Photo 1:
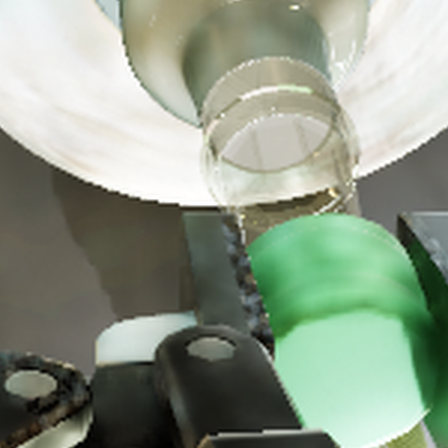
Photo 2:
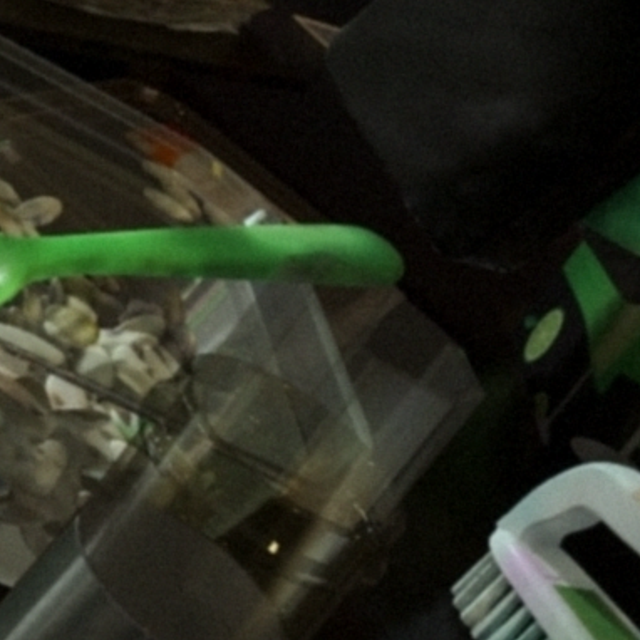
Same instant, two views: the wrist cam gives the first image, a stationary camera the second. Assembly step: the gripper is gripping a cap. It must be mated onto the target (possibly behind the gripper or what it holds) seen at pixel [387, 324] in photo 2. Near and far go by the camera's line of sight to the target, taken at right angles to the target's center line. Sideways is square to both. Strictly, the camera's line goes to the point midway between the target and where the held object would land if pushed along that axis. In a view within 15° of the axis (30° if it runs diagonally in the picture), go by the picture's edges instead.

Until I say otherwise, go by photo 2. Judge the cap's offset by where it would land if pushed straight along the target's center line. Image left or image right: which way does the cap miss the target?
Image right
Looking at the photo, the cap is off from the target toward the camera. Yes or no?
Yes
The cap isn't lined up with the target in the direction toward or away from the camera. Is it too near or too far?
Too near
